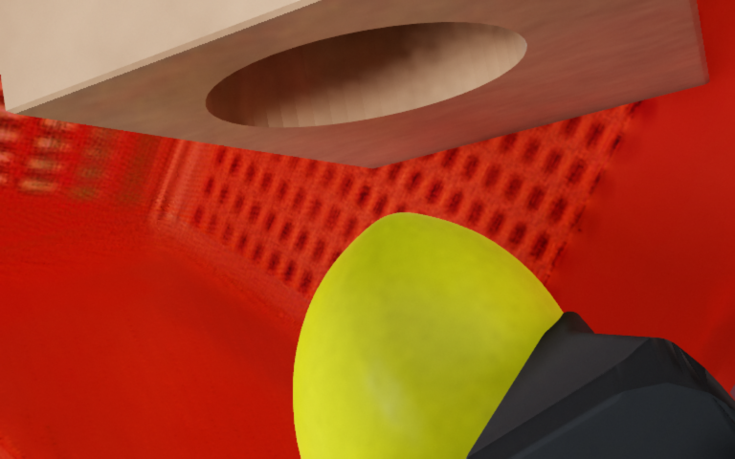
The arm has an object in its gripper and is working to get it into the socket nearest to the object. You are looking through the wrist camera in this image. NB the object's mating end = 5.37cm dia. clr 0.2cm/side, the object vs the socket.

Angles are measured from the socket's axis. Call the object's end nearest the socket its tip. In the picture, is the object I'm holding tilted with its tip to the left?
Yes

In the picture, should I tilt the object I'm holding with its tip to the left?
No

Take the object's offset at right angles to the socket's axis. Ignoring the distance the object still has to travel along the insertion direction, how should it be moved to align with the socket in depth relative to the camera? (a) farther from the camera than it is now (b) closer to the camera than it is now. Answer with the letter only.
a

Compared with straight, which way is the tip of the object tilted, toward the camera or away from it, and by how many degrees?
Toward the camera, 17°

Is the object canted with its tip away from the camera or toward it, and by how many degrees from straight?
Tip toward the camera, 17°

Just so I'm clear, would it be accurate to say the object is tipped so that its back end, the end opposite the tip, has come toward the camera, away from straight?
No
